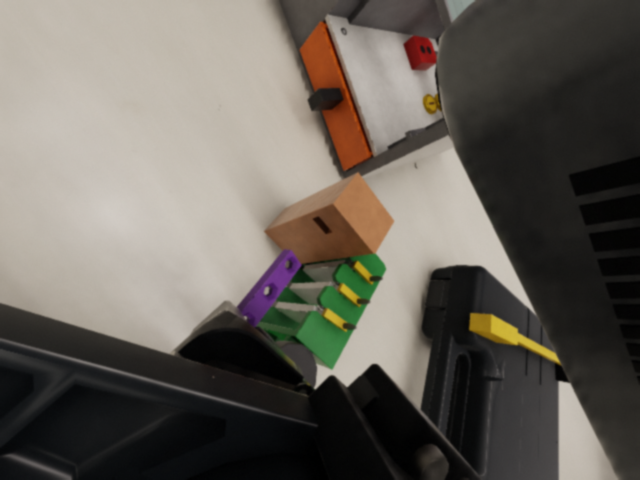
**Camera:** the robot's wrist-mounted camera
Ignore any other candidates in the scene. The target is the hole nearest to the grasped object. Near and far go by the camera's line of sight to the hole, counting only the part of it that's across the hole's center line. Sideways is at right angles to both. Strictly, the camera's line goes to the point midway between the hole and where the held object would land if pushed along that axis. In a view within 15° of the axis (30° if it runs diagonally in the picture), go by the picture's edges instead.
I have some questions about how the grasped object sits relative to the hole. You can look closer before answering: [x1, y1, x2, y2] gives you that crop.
[230, 160, 400, 330]
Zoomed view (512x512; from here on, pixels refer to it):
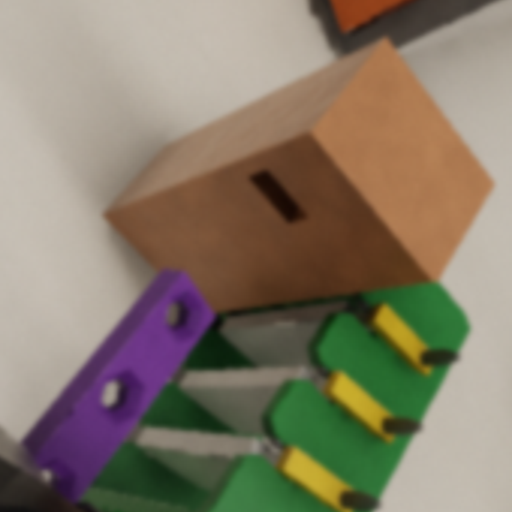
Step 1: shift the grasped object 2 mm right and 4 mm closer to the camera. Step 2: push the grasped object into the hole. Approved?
Not yet. Roll the grasped object 17° counterclockwise, as seen from its back end. Then make that move, and slide it straight in.
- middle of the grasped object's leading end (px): [190, 292]
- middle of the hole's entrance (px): [278, 197]
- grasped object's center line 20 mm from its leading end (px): [123, 377]
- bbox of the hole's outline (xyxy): [247, 169, 309, 223]
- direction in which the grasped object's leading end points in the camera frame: [0.51, -0.69, 0.51]
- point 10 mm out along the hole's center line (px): [250, 233]
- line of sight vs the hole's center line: 58°
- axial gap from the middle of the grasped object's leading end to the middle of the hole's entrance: 25 mm
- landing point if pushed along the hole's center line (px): [263, 199]
